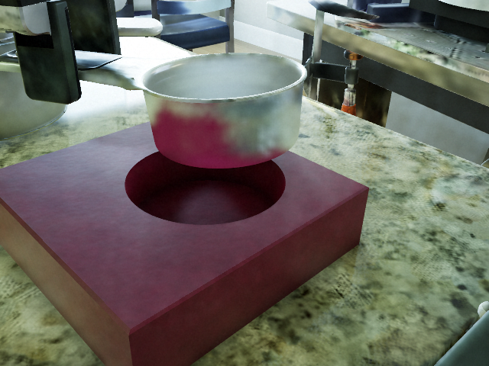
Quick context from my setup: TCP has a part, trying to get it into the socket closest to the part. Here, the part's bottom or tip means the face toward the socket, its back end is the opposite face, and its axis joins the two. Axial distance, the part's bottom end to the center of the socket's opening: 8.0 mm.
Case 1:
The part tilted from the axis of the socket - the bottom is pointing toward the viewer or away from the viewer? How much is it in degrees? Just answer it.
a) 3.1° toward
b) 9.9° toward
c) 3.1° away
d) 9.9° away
a
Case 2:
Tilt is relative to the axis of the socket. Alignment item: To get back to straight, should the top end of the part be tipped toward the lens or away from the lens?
The top end should be tipped 3.1° toward the lens.
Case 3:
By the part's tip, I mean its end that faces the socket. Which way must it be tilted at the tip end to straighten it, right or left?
left
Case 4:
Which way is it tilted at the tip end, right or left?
right
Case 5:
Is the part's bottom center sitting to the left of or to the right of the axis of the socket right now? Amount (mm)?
7.8 mm right
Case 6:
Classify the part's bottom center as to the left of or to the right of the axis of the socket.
Right
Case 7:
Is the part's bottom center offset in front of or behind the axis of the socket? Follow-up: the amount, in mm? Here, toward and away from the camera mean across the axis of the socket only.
15.7 mm behind
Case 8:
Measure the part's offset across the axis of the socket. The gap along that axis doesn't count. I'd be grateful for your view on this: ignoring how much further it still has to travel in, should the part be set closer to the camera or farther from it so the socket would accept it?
closer
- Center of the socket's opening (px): (206, 178)
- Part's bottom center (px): (227, 139)
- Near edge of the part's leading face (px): (228, 170)
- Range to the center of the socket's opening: 18.0 cm
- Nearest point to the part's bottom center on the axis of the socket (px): (205, 158)
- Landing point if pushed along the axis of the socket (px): (227, 157)
